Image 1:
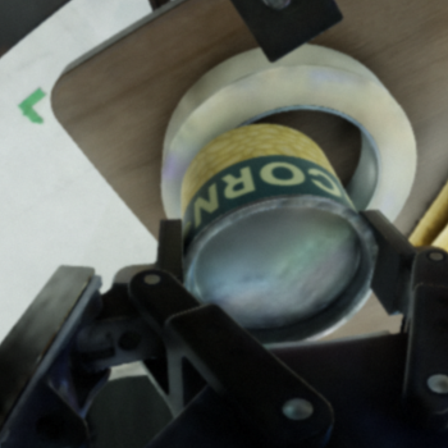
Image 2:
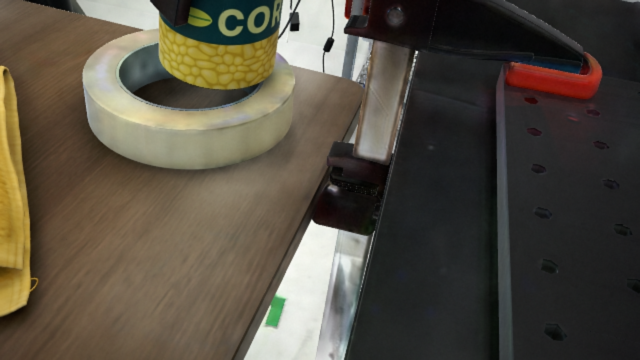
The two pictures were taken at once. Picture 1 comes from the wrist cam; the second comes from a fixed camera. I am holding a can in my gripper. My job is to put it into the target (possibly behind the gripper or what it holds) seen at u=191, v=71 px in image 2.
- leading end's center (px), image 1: (258, 193)
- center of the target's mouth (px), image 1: (294, 188)
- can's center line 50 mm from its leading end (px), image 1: (278, 272)
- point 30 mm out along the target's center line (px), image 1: (308, 234)
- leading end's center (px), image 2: (217, 57)
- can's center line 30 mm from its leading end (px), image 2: (220, 8)
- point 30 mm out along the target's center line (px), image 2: (190, 20)
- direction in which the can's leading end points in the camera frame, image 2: [-0.16, 0.74, 0.65]
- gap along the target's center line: 4.8 mm
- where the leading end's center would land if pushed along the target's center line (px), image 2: (217, 65)
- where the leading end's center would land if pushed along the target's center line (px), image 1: (256, 187)
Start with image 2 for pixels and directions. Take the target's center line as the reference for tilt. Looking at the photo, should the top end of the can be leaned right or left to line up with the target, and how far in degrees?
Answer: Left, 2°
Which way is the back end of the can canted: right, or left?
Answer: It's canted right.
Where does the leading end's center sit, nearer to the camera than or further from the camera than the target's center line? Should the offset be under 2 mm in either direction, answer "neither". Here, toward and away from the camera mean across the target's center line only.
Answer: further
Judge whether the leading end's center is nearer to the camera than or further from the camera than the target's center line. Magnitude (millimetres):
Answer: further, 8.2 mm
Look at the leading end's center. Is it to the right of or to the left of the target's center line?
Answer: right
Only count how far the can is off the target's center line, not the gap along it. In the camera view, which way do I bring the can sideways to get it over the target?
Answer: To the left
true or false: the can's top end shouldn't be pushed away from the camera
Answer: false
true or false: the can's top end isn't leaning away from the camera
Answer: true
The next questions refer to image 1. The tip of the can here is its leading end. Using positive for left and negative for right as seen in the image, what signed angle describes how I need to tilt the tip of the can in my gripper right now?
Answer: -2°
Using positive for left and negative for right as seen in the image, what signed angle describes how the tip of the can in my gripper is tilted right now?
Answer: 2°
